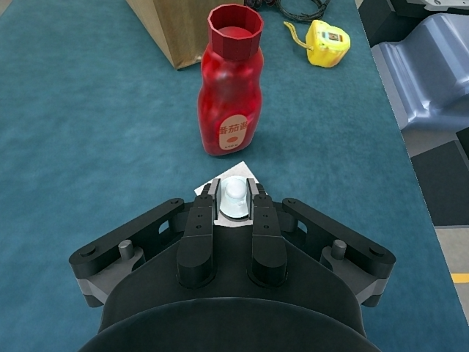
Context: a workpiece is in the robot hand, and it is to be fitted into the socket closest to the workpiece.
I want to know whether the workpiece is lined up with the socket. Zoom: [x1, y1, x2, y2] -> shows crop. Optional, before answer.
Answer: [190, 150, 290, 250]
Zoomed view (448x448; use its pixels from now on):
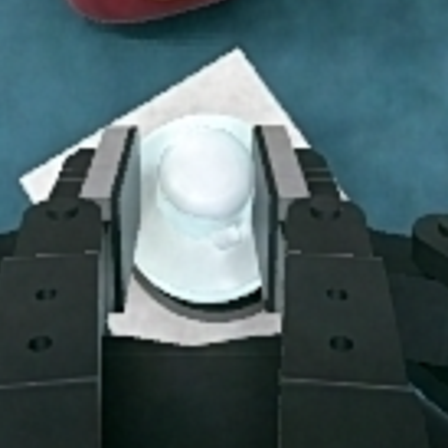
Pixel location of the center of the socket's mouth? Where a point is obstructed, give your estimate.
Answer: (215, 221)
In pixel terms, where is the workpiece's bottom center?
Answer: (208, 215)
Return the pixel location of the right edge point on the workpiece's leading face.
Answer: (294, 214)
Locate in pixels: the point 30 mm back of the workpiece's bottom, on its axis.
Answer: (206, 177)
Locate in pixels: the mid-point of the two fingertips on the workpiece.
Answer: (195, 181)
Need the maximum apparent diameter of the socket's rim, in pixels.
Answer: 176 px
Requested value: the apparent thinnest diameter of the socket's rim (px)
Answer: 172 px
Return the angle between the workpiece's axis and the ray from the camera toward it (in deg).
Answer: 15°
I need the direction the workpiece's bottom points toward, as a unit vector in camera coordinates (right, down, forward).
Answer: [0.03, 0.38, 0.92]
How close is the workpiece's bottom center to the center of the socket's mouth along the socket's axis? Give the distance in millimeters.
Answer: Can't tell exactly when looking along the axis: about 0 to 18 mm. A look from the side would settle it.
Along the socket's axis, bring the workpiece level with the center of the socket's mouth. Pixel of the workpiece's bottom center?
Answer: (206, 219)
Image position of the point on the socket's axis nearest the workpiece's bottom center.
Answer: (217, 218)
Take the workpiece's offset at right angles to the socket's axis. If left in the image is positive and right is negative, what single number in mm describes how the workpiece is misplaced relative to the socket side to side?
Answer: +2.3 mm
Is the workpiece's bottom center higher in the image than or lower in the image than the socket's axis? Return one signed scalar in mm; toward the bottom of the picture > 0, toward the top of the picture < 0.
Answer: -0.6
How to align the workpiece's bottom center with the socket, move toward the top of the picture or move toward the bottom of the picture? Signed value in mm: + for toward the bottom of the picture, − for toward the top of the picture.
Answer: 0.6
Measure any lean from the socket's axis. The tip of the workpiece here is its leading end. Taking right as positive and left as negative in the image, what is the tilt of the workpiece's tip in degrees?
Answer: 6°
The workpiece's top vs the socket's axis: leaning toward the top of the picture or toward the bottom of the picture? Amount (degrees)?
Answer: up, 3°
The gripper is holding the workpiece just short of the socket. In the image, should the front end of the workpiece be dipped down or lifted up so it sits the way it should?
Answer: up
